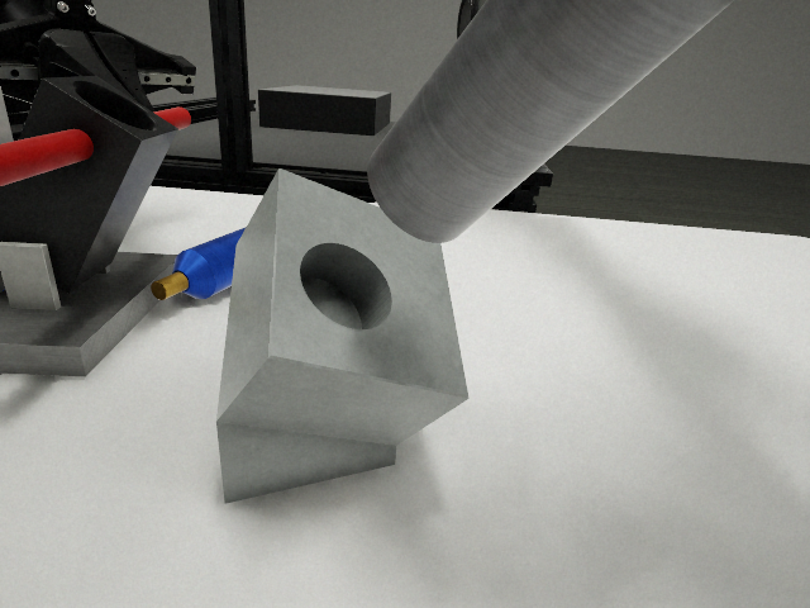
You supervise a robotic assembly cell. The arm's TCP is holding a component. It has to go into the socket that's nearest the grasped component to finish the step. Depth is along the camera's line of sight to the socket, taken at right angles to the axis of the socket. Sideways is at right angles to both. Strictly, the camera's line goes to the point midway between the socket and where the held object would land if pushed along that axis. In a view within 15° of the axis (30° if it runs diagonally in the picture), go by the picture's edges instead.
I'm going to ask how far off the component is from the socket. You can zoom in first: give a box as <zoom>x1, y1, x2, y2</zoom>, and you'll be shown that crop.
<zoom>230, 0, 730, 500</zoom>
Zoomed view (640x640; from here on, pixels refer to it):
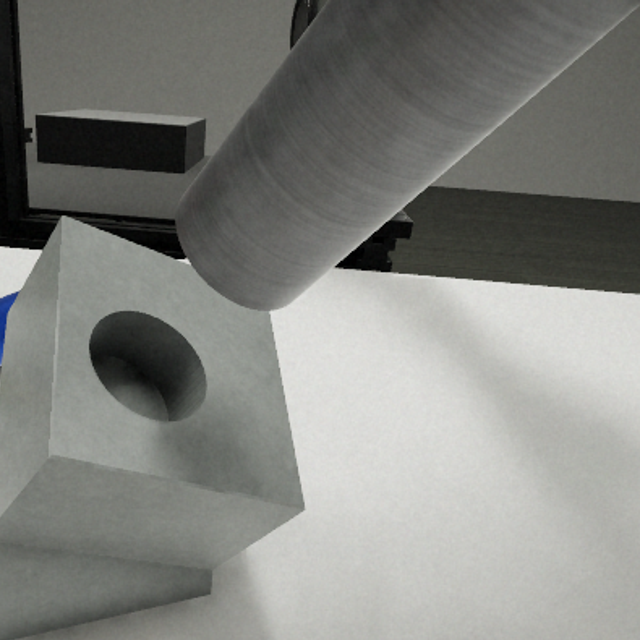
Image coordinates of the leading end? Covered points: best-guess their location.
x=238, y=249
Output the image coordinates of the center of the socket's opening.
x=150, y=364
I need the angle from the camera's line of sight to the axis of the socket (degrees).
46 deg
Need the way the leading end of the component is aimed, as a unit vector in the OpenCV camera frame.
[-0.51, 0.41, 0.76]
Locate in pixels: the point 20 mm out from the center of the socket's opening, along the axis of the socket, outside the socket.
x=198, y=309
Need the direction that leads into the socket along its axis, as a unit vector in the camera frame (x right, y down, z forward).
[-0.54, 0.52, 0.66]
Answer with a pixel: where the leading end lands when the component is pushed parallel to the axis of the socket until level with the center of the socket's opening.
x=149, y=354
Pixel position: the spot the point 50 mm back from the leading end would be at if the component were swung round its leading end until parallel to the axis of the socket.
x=442, y=8
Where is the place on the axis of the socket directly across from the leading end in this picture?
x=241, y=259
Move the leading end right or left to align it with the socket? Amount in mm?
right, 1.6 mm
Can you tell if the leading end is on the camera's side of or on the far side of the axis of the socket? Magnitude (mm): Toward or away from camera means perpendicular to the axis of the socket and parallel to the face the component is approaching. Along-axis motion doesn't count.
far side, 2.0 mm
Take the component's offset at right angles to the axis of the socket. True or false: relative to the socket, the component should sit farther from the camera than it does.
False
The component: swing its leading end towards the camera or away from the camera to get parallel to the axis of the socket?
towards
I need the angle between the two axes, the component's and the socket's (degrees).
9 deg
